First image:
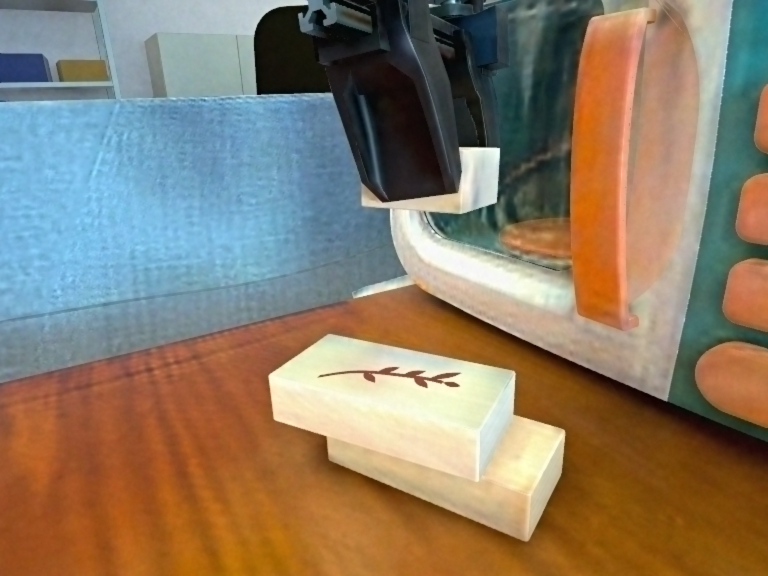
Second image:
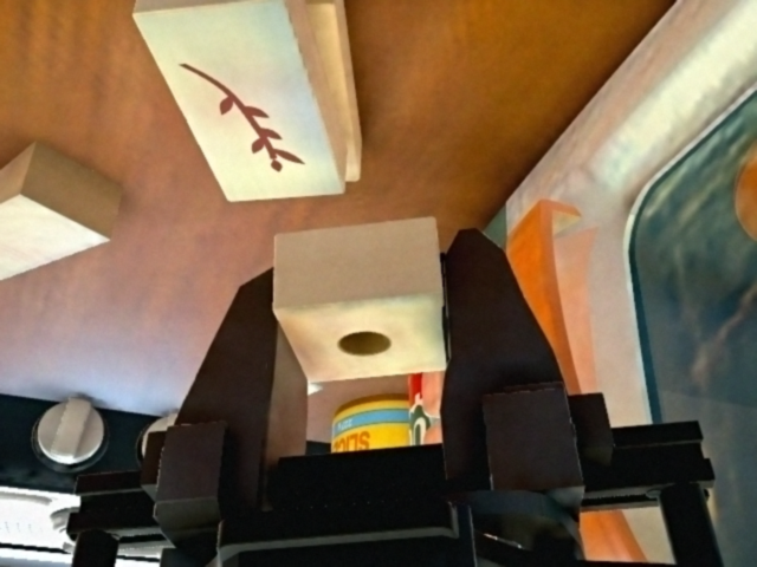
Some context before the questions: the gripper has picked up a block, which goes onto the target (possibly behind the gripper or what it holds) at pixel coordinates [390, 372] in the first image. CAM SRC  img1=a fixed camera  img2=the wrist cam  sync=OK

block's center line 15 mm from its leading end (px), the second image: (368, 338)

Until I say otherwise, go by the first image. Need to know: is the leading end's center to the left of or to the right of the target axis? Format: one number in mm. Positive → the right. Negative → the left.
12.4

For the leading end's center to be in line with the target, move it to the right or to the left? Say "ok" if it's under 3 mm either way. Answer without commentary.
left
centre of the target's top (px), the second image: (251, 116)
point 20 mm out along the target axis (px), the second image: (241, 187)
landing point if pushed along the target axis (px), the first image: (431, 335)
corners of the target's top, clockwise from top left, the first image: (266, 375), (328, 332), (517, 370), (480, 431)
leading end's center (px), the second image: (365, 268)
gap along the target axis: 41.5 mm

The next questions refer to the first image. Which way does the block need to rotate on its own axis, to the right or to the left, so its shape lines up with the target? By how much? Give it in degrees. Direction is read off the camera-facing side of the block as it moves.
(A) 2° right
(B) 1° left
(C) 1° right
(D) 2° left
A

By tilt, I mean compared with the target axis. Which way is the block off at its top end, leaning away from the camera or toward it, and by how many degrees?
Away from the camera, 4°

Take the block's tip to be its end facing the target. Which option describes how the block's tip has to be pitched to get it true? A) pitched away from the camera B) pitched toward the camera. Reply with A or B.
A
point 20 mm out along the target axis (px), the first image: (388, 304)

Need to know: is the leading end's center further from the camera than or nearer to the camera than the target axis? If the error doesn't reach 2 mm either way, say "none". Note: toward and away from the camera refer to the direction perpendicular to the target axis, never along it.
further
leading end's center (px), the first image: (431, 204)

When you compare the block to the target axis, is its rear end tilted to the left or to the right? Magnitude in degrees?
right, 2°

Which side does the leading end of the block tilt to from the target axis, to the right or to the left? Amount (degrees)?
left, 2°
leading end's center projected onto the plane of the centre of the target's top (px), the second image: (373, 107)
